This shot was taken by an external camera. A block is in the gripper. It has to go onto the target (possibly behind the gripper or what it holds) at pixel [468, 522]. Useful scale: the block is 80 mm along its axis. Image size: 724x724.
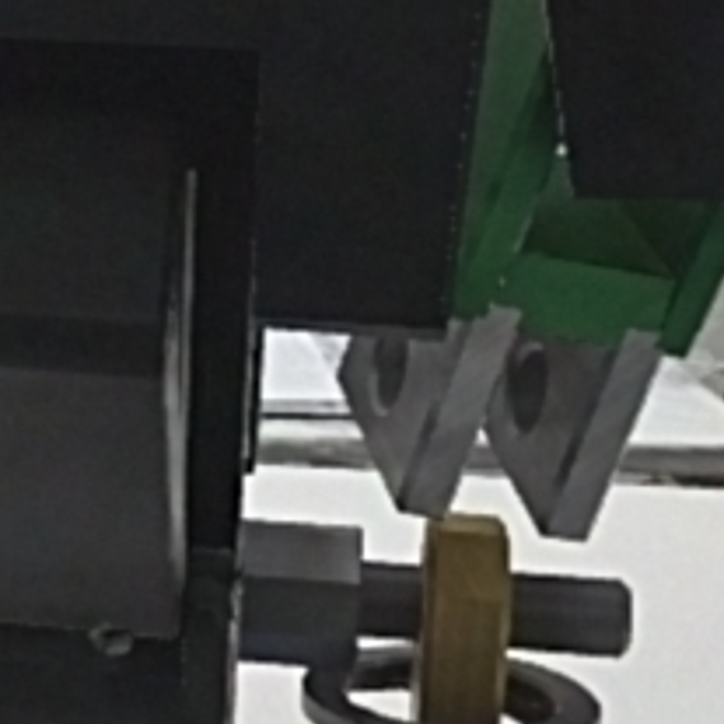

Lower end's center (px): (454, 461)
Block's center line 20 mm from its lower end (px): (521, 284)
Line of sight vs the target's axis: 75 degrees
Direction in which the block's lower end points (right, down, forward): [-0.19, 0.88, 0.43]
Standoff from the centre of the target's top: 7.1 mm
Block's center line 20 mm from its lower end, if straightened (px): (465, 261)
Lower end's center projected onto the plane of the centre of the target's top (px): (450, 530)
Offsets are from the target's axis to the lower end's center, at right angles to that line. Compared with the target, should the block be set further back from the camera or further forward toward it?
Further back
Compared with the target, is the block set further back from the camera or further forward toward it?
Further forward
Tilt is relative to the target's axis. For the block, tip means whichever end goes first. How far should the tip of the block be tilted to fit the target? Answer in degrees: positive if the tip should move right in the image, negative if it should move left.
+15°
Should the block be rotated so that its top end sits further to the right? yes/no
no
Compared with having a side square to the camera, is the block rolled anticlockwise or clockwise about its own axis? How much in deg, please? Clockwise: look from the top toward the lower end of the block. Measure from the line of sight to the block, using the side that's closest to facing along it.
25 degrees anticlockwise
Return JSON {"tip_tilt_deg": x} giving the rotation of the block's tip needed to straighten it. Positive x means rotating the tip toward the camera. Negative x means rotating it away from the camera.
{"tip_tilt_deg": 13}
